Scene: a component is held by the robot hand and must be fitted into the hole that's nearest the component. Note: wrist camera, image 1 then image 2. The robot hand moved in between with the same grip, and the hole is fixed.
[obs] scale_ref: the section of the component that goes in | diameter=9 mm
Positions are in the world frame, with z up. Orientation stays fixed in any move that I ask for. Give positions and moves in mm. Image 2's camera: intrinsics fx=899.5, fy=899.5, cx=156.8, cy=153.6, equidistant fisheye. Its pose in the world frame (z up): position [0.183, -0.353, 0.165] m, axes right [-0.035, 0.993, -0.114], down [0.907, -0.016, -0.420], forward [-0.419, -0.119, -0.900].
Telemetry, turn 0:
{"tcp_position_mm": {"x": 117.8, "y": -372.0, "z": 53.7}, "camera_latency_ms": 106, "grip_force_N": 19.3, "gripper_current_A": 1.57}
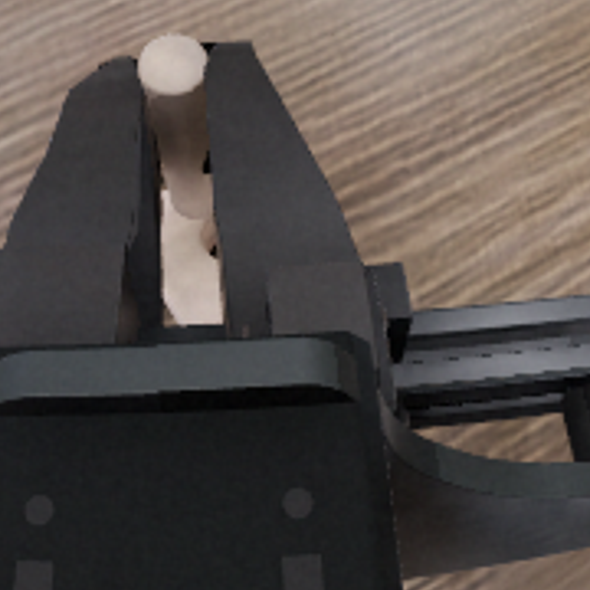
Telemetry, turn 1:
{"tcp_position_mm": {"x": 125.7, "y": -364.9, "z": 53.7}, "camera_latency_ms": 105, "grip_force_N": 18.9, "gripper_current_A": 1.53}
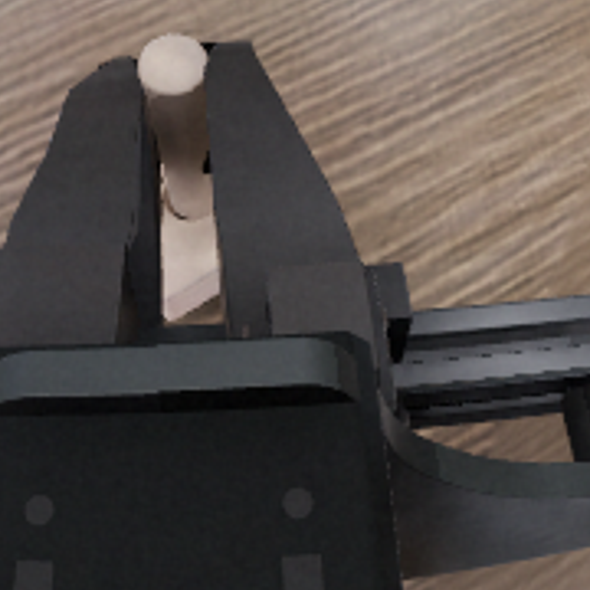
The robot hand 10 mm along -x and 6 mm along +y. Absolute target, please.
{"x": 115.7, "y": -358.9, "z": 53.7}

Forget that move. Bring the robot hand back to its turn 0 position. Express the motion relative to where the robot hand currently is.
{"x": -7.9, "y": -7.1, "z": 0.0}

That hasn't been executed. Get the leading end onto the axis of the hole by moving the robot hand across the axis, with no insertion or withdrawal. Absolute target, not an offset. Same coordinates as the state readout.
{"x": 123.7, "y": -366.2, "z": 53.7}
